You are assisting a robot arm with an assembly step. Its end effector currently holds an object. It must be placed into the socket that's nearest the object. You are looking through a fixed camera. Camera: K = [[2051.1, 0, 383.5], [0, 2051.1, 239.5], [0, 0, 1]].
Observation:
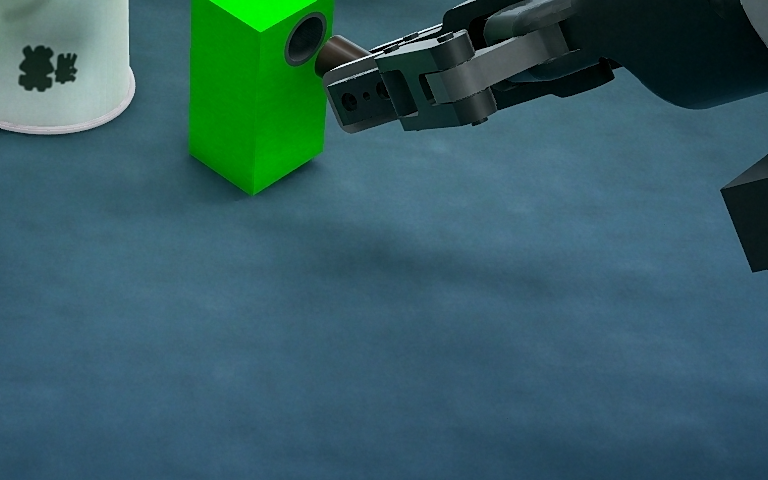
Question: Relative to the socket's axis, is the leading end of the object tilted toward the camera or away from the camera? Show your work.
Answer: Leading end at (328,55)
10 mm back along its center line: (352,68)
If it were straight, that would be at (350,69)
The difference has a component of 1.0 px away from the camera
At about 1.53 px/mm, that's 1.0 / 1.53 = 0.7 mm
Its rear end leans asin(0.7 / 10) = 4° that way, so its leading end points toward the camera
Final answer: Toward
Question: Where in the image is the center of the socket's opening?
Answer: (305,39)
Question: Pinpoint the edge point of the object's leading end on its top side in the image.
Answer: (340,35)
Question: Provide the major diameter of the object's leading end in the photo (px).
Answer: 47 px
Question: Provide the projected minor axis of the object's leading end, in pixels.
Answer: 22 px
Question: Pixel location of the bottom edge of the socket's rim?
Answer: (292,60)
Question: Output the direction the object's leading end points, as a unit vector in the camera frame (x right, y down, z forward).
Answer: [-0.79, -0.47, 0.40]
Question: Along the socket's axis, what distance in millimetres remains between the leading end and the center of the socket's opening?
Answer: 10.8 mm
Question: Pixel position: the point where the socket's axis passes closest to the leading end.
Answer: (328,53)
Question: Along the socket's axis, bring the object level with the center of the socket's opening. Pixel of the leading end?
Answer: (305,41)
